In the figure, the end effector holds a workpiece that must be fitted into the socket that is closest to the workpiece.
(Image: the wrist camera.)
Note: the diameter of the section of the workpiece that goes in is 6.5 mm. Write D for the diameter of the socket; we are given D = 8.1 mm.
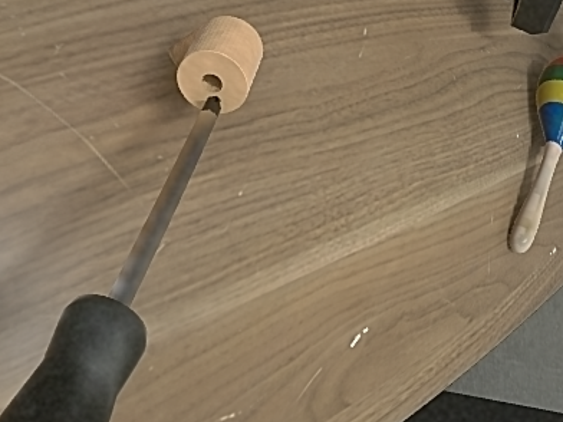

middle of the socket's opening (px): (211, 83)
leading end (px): (216, 98)
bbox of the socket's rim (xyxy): [201, 73, 222, 92]
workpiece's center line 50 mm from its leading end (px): (178, 178)
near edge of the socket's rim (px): (215, 75)
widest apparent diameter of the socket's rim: 22 px
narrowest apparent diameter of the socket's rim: 17 px
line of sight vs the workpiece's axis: 35°
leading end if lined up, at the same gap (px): (211, 84)
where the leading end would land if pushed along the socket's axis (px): (217, 96)
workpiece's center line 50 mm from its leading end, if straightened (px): (178, 178)

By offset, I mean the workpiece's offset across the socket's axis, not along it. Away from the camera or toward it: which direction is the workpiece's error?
Away from the camera.

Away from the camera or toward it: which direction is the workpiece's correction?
Toward the camera.

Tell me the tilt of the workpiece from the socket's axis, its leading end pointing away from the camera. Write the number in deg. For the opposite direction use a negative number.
0
